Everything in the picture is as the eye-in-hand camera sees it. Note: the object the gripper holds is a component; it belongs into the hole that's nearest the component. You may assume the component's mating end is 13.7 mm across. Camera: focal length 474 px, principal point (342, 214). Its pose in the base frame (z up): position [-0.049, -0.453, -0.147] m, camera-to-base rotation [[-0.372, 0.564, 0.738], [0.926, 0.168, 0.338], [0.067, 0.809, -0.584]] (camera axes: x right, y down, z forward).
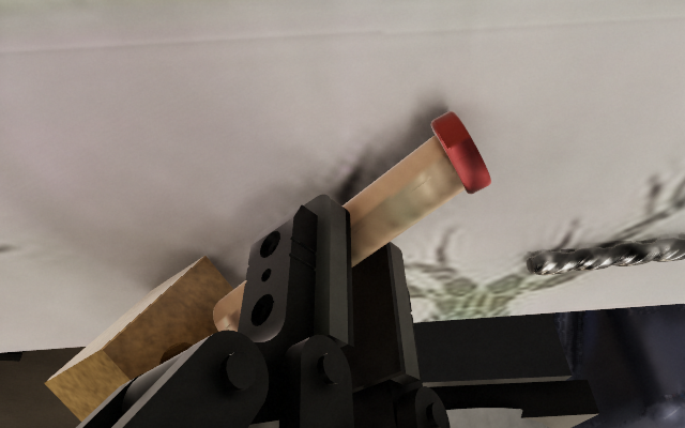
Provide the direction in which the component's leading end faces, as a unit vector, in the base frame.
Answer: [0.88, -0.45, 0.16]
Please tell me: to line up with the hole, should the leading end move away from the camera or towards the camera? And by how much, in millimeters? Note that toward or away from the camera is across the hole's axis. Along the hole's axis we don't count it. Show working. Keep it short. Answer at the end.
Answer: Leading end at (231, 321), hole at (185, 370)
Gap along the axis ≈ 6.6 mm
Pushed straight in, it lands at (217, 328)
Its miss has a component of 46.0 px away from the camera
Scale that way ≈ 3.03 px/mm
Offset = 46.0 / 3.03 = 15.2 mm
=> 15.2 mm towards
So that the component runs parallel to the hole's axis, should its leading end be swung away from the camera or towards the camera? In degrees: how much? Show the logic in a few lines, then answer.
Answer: If it were straight, the component would be seen about 42° from end-on
It's seen about 48° from end-on
Its back end leans 48 - 42 = 6° away from the camera, so its leading end points towards the camera
=> 6 deg away
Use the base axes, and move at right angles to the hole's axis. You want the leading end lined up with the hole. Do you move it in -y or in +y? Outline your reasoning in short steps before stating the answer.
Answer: Move down in the image ≈ 6.5 mm, along [0.25, 0.51, 0.82]
Move away from the camera ≈ -15.2 mm, along [0.36, 0.74, -0.57]
y: 6.5 × 0.51 + -15.2 × 0.74 = -7.9 mm
=> -y
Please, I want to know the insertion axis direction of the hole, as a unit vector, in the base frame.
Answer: [0.90, -0.44, 0.00]
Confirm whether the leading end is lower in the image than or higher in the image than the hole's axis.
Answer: Higher
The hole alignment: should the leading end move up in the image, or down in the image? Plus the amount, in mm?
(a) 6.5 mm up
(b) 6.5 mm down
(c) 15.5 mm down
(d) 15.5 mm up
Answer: b
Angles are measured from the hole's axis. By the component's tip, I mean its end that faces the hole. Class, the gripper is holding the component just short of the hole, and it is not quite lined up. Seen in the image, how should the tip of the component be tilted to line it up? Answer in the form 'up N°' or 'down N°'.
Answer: up 7°
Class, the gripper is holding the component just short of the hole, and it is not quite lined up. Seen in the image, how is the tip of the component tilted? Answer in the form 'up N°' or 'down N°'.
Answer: down 7°
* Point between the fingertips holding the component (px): (335, 259)
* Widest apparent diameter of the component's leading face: 47 px
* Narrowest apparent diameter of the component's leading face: 33 px
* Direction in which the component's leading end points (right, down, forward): [-0.73, 0.55, 0.40]
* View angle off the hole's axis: 35 deg
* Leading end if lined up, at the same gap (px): (199, 363)
